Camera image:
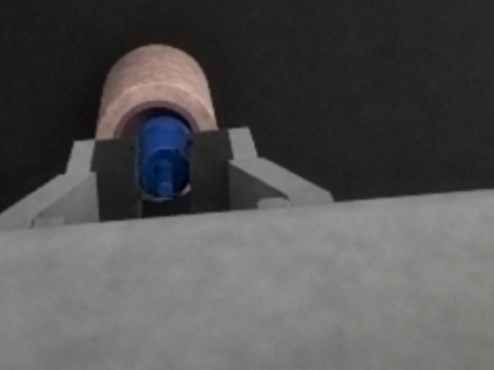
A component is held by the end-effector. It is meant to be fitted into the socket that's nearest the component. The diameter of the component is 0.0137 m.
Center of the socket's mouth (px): (157, 143)
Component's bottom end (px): (163, 141)
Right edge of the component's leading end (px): (191, 140)
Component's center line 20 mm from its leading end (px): (164, 186)
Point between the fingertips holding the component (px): (164, 160)
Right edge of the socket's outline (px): (194, 140)
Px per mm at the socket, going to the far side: 3.8
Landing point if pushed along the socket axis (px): (163, 135)
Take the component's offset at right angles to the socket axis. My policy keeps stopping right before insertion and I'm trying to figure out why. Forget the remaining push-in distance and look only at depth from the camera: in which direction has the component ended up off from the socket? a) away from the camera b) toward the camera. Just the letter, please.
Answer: b
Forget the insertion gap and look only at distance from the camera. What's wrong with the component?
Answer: Too close to the camera.
